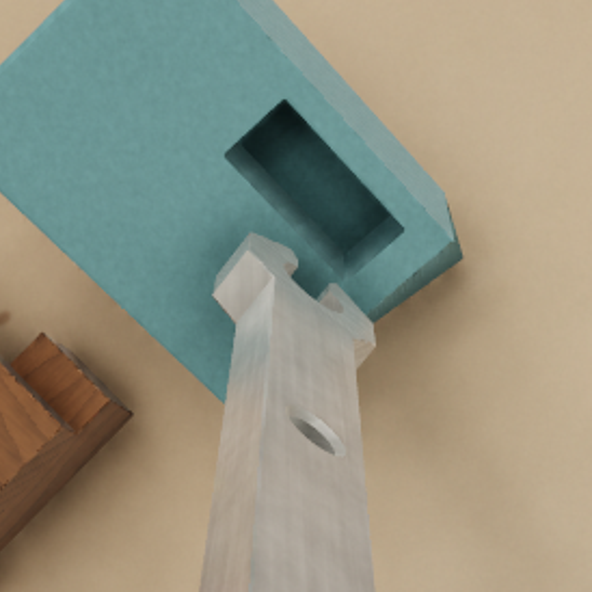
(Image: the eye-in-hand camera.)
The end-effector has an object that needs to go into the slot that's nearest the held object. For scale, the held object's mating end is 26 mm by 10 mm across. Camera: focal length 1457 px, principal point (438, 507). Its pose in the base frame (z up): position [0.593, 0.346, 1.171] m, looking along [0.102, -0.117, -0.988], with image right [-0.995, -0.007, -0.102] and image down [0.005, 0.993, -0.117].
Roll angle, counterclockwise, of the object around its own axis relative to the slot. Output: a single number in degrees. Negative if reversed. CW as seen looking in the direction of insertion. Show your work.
Across its leading end, its midline runs from (264, 263) to (327, 311)
Matched to the slot, that would run from (268, 259) to (323, 315)
So it's rolled about 9° counterclockwise
=> 9
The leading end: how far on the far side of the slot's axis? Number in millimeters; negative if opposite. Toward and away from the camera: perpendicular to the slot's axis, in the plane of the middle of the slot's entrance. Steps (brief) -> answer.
Leading end at (296, 287), slot at (315, 193)
Gap along the axis ≈ 3.8 mm
Pushed straight in, it lands at (296, 280)
Its miss has a component of 88.4 px away from the camera
Scale that way ≈ 5.56 px/mm
Offset = 88.4 / 5.56 = 15.9 mm
=> 15.9
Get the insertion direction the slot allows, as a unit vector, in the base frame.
[0.14, -0.58, -0.80]
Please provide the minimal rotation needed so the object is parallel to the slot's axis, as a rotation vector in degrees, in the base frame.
[-3, 1, -1]
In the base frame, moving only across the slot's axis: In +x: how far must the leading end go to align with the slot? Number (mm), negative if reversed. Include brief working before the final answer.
Move right ≈ 2.1 mm, along [-0.98, 0.06, -0.21]
Move away from the camera ≈ -15.9 mm, along [0.17, 0.81, -0.56]
x: 2.1 × -0.98 + -15.9 × 0.17 = -4.8 mm
=> -4.8
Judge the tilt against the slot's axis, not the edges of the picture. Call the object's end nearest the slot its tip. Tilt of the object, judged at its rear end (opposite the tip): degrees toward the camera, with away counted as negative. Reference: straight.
4°
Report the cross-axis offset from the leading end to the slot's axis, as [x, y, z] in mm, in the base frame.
[-4.8, -12.8, 8.4]
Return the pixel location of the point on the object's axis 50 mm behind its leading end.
(293, 389)
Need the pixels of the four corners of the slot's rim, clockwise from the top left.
(222, 155), (284, 97), (406, 230), (345, 282)
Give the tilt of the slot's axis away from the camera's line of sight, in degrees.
17°
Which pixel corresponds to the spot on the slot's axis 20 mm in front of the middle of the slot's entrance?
(313, 230)
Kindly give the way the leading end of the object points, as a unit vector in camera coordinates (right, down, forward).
[-0.08, -0.43, 0.90]
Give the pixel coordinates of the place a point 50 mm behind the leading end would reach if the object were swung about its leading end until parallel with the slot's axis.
(285, 410)
